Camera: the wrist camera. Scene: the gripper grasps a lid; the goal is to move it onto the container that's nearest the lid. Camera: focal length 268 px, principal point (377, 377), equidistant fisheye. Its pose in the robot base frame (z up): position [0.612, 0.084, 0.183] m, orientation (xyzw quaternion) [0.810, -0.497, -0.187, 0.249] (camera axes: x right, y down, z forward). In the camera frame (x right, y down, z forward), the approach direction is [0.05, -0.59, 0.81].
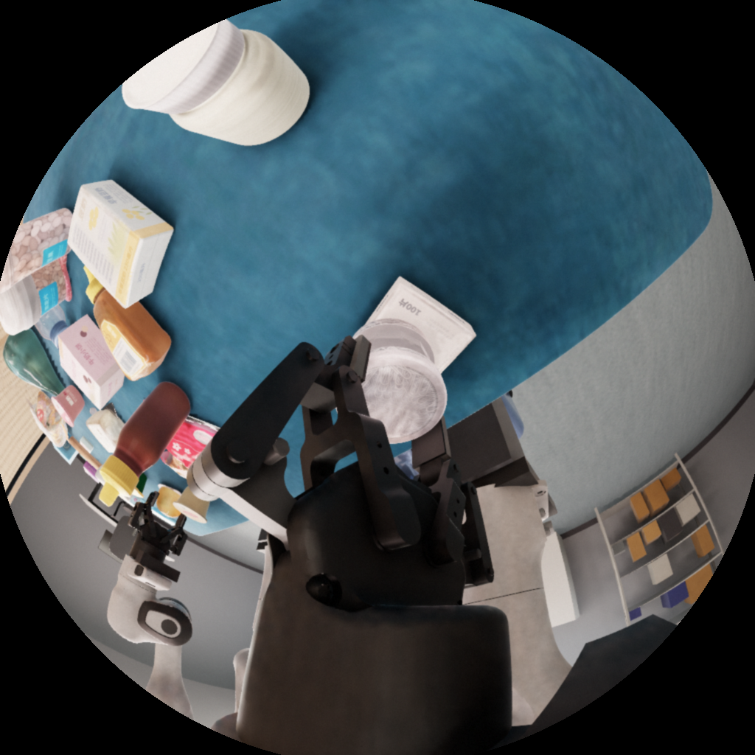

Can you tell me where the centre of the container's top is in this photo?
(389, 372)

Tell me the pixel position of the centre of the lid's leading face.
(390, 395)

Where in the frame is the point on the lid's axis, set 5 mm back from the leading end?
(391, 400)

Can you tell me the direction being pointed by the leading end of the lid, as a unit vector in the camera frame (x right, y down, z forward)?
[0.01, -0.53, 0.84]

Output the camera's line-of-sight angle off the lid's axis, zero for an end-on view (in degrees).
36

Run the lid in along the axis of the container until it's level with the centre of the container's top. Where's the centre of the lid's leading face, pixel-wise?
(391, 370)

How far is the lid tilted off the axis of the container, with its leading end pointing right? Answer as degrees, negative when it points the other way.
-3

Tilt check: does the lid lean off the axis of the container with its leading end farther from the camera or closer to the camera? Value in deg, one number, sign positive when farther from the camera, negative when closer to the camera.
4

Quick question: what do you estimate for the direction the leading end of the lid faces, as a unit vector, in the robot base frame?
[-0.08, 0.01, -1.00]

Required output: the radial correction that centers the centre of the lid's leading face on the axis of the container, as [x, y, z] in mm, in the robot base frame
[-2.8, 0.3, 0.0]
